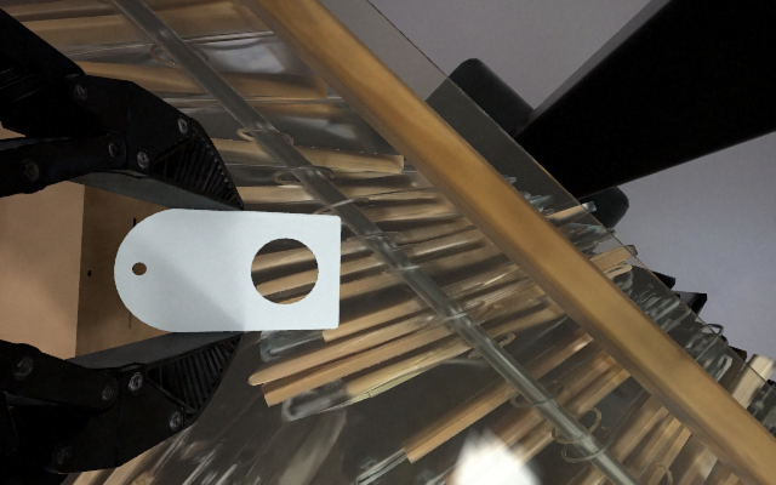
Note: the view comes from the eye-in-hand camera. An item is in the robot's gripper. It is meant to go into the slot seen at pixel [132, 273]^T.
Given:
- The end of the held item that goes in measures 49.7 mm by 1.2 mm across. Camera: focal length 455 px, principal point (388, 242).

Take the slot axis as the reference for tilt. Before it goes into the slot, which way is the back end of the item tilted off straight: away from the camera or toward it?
The back end is tilted 13° away from the camera.

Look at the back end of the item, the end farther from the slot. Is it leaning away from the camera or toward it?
Away

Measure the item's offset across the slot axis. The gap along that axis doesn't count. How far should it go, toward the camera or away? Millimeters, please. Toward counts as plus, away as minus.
-32.7 mm

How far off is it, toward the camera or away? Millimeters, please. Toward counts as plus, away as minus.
+32.7 mm

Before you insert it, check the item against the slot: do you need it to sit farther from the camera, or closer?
Farther

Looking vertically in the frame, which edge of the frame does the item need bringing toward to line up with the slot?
The bottom edge

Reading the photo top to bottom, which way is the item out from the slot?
Toward the top
